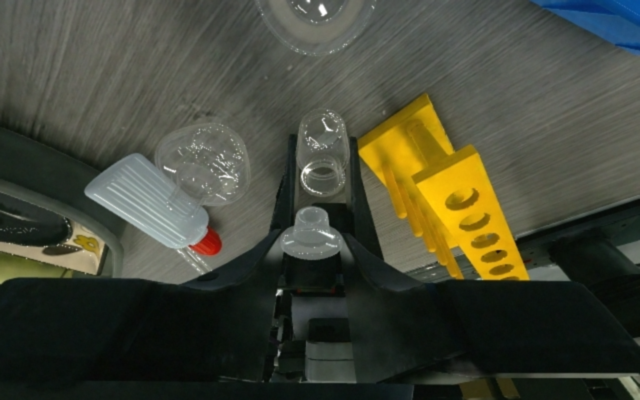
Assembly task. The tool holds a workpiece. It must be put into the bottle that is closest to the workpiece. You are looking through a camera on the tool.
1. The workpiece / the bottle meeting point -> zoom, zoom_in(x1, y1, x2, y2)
zoom_in(230, 130, 370, 270)
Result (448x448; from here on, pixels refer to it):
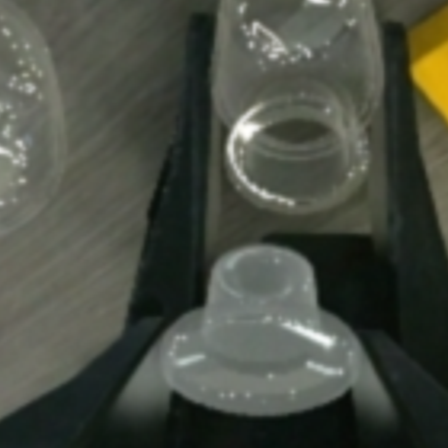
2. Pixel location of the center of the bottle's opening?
(297,163)
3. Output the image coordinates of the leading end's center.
(262,276)
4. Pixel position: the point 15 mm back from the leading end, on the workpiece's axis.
(261,337)
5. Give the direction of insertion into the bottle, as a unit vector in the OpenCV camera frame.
[0.00, -0.69, 0.72]
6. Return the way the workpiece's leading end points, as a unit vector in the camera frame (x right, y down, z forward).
[0.00, -0.76, 0.66]
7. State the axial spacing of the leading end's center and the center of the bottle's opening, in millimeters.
25.7 mm
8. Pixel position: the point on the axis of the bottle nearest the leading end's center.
(297,244)
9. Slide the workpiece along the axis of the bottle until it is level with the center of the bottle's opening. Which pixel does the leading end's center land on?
(266,194)
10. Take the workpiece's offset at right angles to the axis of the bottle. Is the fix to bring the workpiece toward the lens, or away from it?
Toward the lens, 9.7 mm.
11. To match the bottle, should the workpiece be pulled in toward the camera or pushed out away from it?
Pulled in
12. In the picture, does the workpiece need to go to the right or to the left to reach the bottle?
It needs to go to the right.
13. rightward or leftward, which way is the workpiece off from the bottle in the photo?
leftward
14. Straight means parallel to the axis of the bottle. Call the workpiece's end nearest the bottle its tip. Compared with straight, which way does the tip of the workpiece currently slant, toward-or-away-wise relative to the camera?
Toward the camera
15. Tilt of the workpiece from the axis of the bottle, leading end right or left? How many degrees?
Left, 0.5°
